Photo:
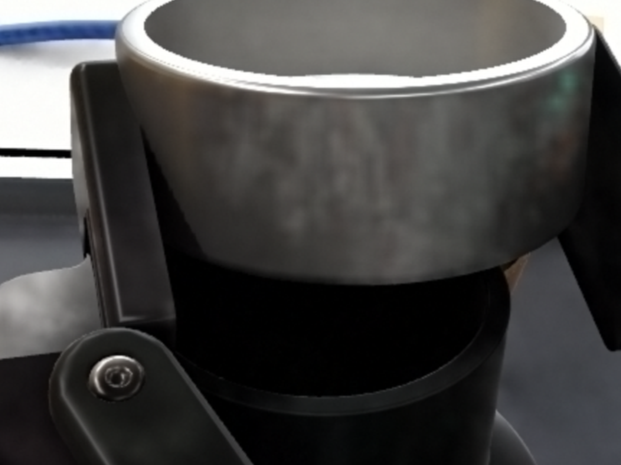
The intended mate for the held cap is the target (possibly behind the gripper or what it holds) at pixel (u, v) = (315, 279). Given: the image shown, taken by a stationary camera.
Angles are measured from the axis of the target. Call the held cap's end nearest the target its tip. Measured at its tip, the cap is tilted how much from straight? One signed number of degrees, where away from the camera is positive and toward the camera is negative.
-9.7°
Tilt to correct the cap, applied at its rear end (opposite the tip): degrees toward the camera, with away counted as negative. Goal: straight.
9.7°
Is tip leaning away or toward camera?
toward
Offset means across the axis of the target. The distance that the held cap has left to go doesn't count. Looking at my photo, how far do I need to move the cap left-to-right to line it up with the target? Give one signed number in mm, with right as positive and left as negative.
-4 mm
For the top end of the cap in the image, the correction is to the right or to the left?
right
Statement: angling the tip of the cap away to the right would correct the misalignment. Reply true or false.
false
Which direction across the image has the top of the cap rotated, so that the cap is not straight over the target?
Left
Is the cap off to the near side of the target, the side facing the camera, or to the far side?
far
